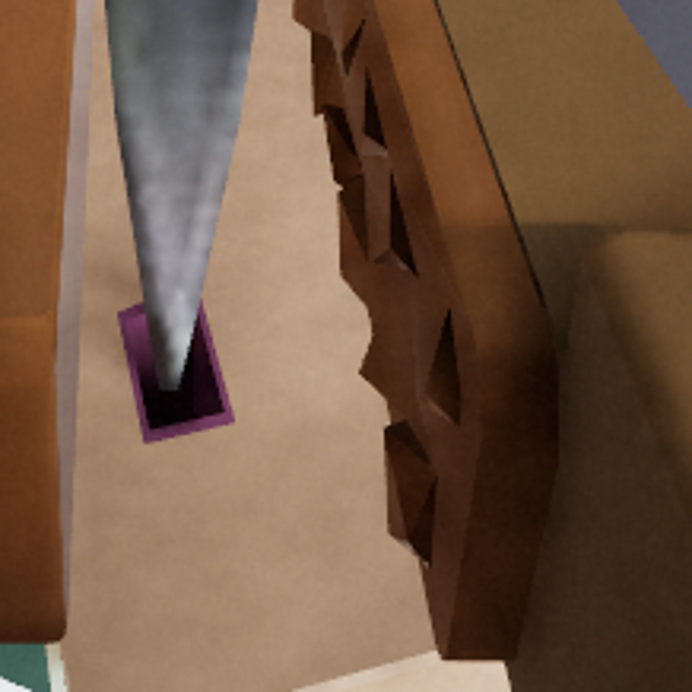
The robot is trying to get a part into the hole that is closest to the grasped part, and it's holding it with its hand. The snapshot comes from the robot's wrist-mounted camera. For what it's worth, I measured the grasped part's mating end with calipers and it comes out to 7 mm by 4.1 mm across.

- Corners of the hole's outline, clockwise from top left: (124, 316), (195, 301), (225, 412), (149, 430)
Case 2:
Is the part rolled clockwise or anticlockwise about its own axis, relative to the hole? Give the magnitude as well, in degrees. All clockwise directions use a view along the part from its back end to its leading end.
Clockwise, 13°
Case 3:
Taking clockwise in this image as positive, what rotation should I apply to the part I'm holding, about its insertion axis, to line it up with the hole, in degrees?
-13°
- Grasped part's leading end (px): (167, 343)
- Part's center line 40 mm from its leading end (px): (175, 72)
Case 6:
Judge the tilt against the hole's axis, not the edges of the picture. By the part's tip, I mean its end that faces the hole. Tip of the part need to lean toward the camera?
Yes
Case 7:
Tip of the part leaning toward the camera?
No
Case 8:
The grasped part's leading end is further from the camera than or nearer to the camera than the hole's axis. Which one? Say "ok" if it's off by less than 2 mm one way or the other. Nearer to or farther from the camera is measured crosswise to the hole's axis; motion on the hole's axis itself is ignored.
ok
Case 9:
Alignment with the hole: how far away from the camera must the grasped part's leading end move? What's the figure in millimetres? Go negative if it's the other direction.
-0.5
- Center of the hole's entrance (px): (173, 362)
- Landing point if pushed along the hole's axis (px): (167, 356)
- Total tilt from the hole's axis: 10°
